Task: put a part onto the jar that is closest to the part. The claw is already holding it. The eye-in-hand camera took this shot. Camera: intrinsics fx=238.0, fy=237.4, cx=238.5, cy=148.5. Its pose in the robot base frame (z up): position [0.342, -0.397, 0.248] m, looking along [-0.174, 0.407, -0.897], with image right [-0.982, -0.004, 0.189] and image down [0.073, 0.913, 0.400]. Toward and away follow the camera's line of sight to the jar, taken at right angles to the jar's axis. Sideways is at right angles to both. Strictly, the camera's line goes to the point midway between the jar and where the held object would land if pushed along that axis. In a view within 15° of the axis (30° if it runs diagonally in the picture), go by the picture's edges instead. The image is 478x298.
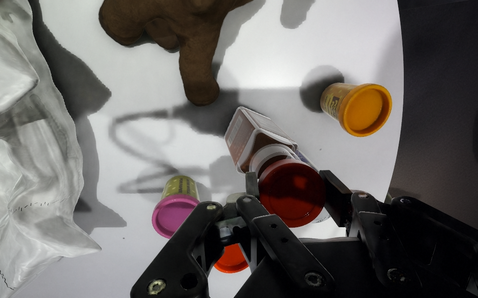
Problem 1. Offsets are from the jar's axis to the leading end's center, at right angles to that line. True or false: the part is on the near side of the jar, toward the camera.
False
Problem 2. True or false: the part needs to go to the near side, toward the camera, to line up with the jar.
True
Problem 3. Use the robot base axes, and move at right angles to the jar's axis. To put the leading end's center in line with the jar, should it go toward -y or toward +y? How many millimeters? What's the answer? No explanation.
-y, 5.8 mm
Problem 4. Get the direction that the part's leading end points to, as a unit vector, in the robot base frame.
[-0.17, 0.27, -0.95]
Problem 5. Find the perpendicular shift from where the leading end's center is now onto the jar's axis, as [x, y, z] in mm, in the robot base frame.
[3.3, -5.8, 0.0]
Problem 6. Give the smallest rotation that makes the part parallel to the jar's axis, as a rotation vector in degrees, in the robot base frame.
[-16, -10, 0]
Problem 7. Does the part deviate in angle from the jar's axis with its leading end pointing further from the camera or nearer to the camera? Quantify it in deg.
Further, 19°
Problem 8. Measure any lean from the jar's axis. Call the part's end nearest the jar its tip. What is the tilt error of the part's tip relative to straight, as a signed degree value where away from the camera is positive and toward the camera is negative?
+19°
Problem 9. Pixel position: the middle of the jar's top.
(279, 175)
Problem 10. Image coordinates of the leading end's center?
(288, 189)
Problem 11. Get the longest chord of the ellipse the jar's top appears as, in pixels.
53 px
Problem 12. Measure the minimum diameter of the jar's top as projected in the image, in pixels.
43 px
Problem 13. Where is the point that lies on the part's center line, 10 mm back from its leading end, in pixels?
(291, 194)
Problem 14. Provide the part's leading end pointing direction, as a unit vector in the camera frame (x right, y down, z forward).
[-0.01, -0.14, 0.99]
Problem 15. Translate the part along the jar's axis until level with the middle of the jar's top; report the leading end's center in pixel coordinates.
(283, 182)
